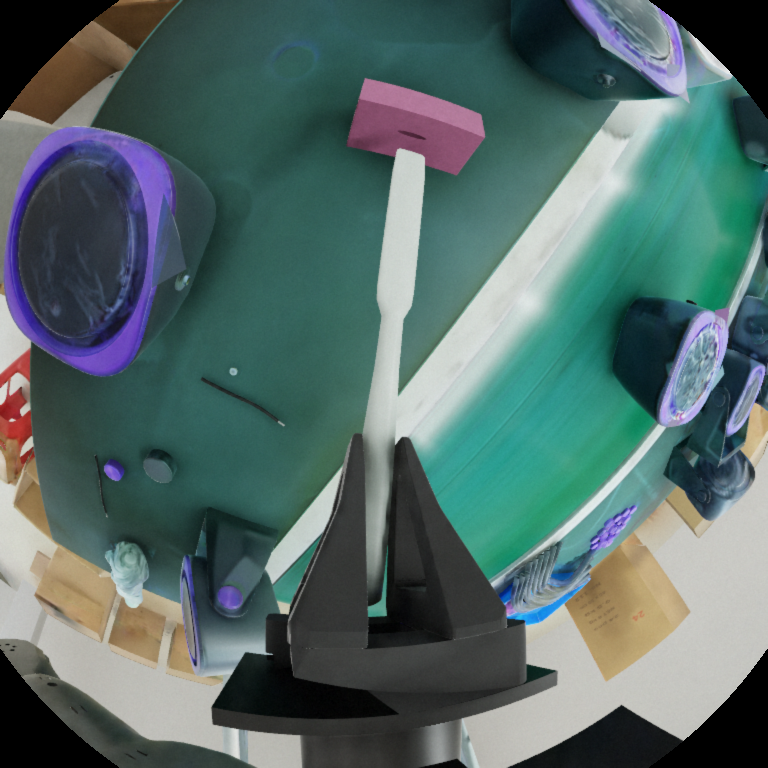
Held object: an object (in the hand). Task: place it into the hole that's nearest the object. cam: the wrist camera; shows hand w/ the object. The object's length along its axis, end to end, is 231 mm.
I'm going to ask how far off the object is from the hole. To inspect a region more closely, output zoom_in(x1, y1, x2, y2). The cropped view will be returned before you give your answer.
zoom_in(370, 100, 510, 240)
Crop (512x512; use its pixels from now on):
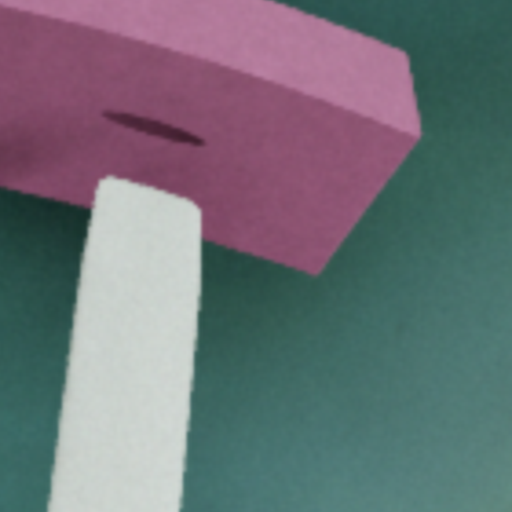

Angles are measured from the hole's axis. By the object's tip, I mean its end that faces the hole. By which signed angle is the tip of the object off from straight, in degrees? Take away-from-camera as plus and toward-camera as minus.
-2°

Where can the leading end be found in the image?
(151, 189)

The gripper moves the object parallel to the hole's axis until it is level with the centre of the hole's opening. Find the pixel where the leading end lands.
(155, 114)

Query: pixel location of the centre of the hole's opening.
(153, 128)

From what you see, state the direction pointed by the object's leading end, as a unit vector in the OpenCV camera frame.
[0.11, -0.99, 0.11]

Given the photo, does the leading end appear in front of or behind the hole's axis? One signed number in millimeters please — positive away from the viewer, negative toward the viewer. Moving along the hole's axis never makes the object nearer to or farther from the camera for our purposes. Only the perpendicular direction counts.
-3

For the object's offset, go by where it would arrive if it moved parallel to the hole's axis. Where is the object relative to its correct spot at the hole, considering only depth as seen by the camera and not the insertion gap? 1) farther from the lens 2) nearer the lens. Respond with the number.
2

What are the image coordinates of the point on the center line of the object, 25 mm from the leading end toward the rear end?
(139, 299)

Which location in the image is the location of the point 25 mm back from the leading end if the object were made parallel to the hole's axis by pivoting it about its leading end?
(144, 296)
